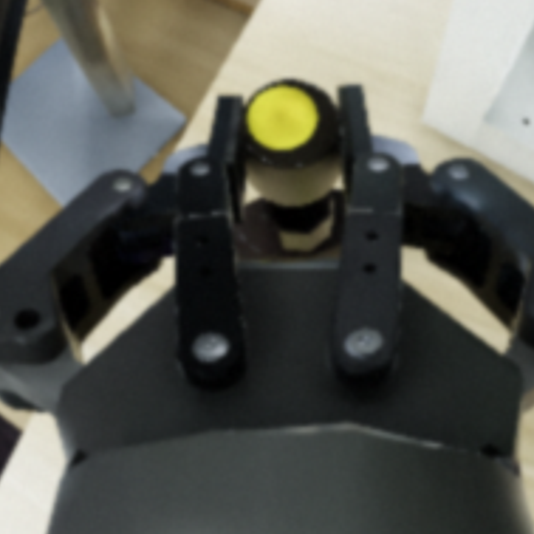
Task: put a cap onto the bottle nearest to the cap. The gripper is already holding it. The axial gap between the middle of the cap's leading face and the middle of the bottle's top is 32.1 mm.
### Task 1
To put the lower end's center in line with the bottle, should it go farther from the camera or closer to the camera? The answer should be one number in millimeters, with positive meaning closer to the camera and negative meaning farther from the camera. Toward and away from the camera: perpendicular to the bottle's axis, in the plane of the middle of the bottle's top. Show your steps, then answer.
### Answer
Lower end at (293, 157), bottle at (297, 201)
Gap along the axis ≈ 32.1 mm
Pushed straight on, it lands at (297, 192)
Its miss has a component of 8.3 px farther from the camera
Scale that way ≈ 2.6 px/mm
Offset = 8.3 / 2.6 = 3.2 mm
So: 3.2
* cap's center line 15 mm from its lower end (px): (291, 138)
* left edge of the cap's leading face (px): (242, 163)
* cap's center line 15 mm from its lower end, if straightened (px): (290, 137)
